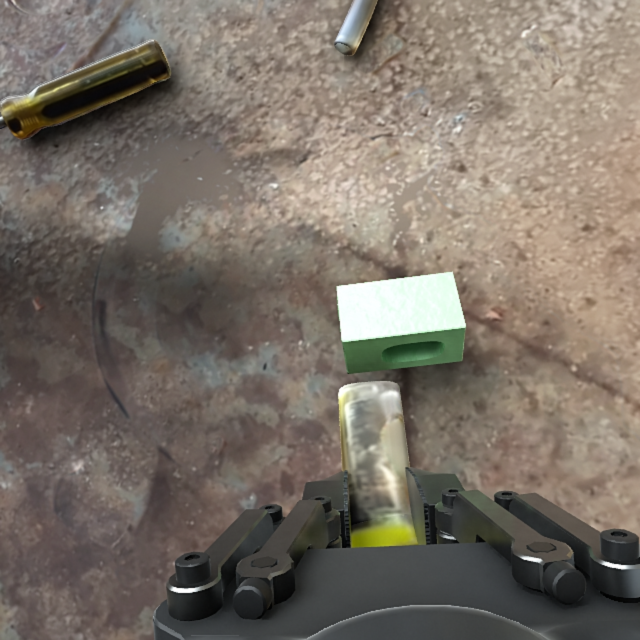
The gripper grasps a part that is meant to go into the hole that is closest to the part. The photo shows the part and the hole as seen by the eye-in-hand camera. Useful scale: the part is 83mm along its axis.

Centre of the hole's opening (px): (412, 352)
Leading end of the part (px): (368, 389)
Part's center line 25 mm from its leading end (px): (373, 442)
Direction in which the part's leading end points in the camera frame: [-0.03, -0.72, 0.69]
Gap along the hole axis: 11.0 mm
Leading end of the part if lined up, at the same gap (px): (416, 375)
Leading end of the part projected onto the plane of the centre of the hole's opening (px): (365, 366)
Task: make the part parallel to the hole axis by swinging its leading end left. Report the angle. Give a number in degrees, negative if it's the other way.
0
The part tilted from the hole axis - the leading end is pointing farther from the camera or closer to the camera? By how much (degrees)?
7° farther
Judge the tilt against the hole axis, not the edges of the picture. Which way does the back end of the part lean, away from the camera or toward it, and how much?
Toward the camera, 7 degrees.
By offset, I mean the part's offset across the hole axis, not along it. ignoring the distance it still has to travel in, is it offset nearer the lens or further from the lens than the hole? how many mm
further from the lens, 5.5 mm
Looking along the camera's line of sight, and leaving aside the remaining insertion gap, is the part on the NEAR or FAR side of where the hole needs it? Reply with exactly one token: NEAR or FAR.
FAR
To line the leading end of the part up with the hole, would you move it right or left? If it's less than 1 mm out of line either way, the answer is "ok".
Right
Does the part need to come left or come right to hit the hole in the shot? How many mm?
Right, 19.8 mm
